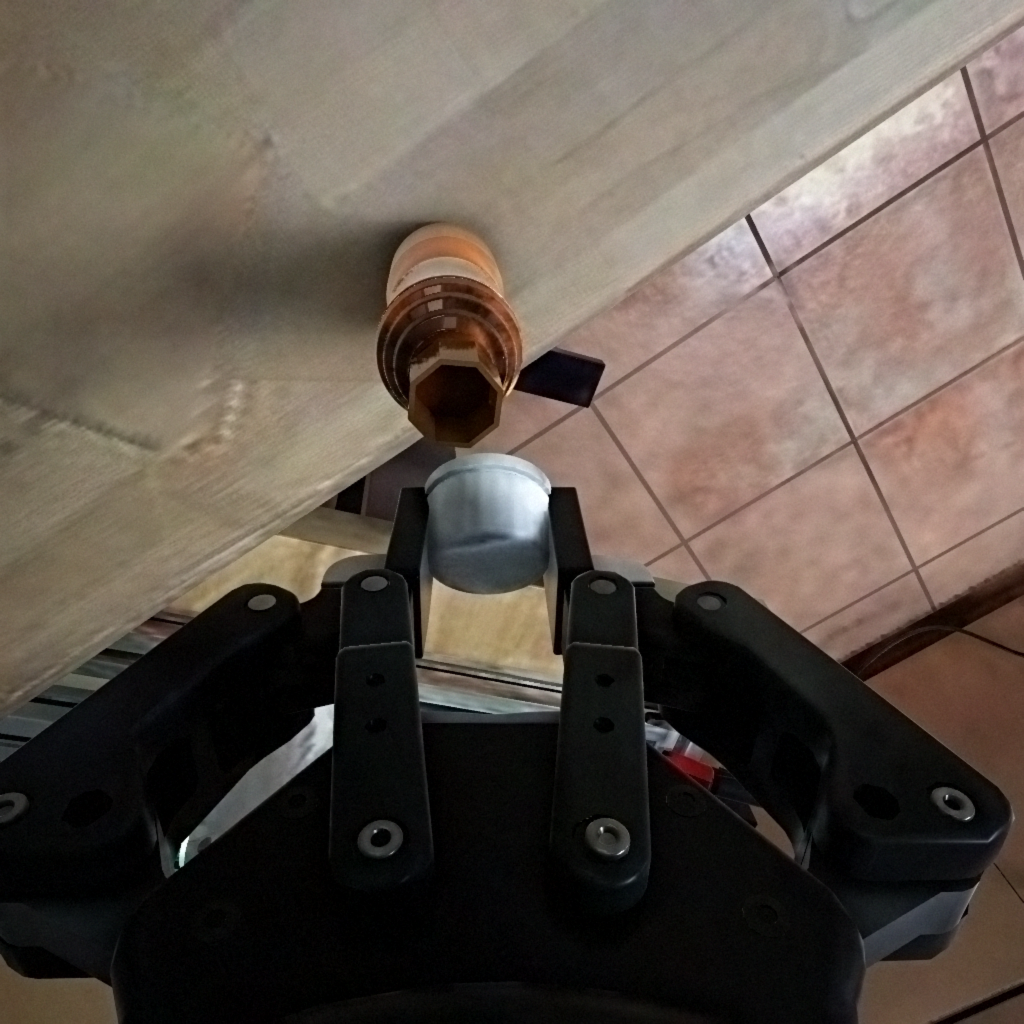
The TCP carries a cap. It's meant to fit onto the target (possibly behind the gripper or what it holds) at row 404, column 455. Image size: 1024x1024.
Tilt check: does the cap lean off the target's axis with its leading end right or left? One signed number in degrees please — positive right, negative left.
+7

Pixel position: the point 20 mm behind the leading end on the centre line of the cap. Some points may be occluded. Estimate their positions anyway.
[488, 566]

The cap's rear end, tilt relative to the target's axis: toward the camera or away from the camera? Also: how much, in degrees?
away, 25 degrees

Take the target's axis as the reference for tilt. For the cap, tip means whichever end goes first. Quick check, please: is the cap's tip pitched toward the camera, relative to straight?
Yes

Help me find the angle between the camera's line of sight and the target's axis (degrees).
22 degrees

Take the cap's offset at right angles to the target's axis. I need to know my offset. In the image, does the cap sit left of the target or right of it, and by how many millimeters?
Right of it, 4.6 mm

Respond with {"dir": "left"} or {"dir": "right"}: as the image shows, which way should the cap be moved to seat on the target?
{"dir": "left"}

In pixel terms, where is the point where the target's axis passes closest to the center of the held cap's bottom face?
[459, 435]

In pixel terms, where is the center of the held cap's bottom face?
[488, 492]

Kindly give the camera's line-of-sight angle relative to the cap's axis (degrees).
53 degrees

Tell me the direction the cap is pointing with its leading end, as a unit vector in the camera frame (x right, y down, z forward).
[-0.02, -0.81, 0.58]

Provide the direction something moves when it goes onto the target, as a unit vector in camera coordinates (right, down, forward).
[-0.11, -0.49, 0.87]

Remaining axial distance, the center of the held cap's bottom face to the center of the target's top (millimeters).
18.7 mm

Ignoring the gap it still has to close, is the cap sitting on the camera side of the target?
No

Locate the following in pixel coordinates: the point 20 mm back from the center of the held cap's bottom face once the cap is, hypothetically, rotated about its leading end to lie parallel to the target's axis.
[495, 537]

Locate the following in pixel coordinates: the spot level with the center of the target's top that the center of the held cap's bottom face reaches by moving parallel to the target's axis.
[482, 458]

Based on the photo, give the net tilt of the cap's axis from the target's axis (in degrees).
25 degrees
